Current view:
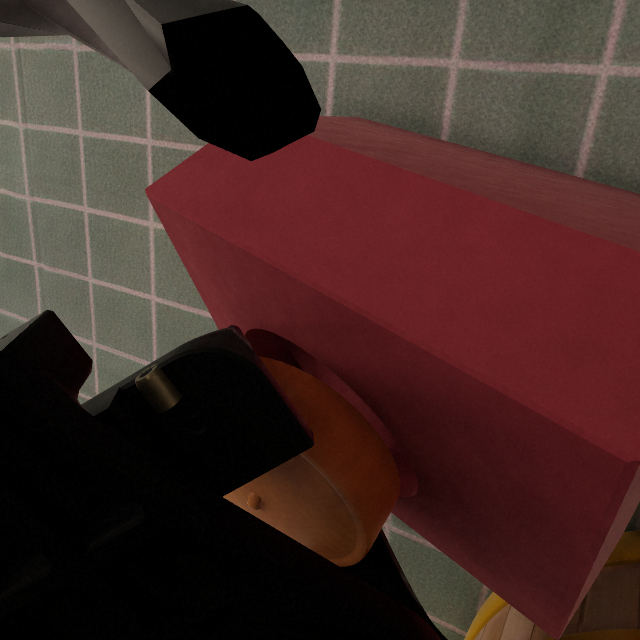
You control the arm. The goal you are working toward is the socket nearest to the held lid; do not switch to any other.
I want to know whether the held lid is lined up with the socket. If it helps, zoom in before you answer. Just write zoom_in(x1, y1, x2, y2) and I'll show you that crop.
zoom_in(120, 200, 500, 580)
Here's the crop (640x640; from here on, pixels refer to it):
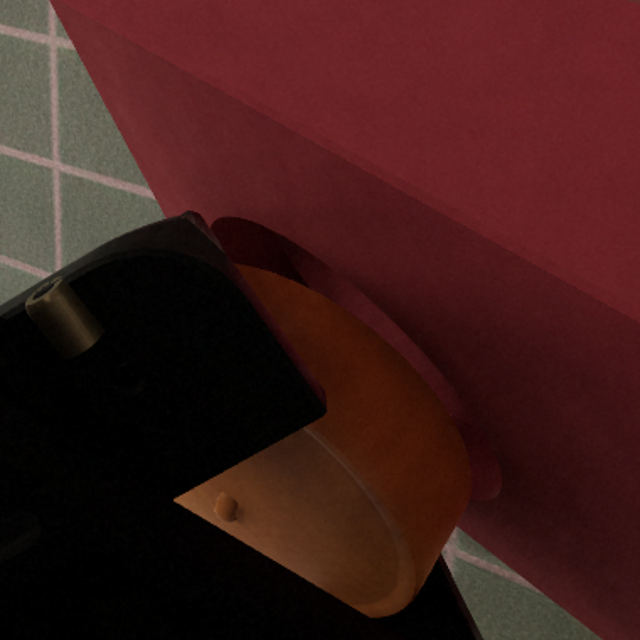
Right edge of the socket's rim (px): [488, 499]
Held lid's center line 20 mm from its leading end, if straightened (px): [219, 496]
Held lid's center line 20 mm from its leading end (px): [234, 498]
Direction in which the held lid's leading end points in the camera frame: [0.52, -0.59, 0.62]
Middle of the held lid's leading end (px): [304, 405]

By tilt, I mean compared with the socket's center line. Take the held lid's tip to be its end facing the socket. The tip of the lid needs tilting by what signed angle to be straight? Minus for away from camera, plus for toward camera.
+16°

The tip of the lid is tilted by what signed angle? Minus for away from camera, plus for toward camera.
-16°
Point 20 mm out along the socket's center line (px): [265, 447]
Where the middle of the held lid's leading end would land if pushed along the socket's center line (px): [348, 358]
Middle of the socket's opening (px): [345, 362]
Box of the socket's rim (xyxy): [209, 216, 500, 499]

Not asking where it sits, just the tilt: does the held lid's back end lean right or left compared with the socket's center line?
Right

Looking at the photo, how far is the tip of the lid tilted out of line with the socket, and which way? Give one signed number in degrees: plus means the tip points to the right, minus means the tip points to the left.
-6°
